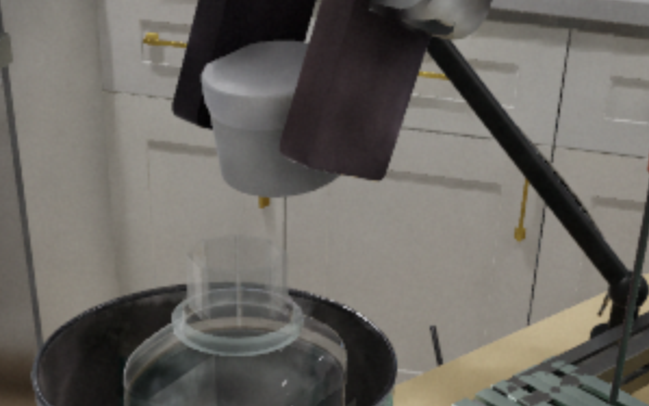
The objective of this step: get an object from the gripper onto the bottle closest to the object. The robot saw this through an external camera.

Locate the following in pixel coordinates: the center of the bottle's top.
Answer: [237, 252]

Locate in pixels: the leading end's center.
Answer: [284, 165]

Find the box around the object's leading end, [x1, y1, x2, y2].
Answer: [220, 134, 348, 198]

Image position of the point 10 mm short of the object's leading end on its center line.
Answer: [276, 114]

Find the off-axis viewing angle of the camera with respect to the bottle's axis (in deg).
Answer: 67

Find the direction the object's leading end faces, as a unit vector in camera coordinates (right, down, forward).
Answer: [0.02, 0.76, 0.65]

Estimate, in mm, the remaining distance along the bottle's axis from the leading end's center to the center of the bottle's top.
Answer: 14.8 mm

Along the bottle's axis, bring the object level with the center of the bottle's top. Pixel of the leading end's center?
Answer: [284, 240]

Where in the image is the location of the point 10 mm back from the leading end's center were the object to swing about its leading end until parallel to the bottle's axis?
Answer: [285, 110]

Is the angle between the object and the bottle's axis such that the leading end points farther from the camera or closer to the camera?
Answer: Farther

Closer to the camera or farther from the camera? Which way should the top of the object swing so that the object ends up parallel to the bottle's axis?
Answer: Farther

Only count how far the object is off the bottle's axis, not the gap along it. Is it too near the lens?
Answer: No

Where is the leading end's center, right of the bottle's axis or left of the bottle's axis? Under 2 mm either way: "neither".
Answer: Right

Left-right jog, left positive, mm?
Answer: 8.5 mm

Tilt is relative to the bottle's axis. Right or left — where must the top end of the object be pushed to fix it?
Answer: It must be pushed to the right.

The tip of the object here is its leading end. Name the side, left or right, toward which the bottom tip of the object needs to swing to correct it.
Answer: left

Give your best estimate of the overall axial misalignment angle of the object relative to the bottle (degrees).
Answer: 14
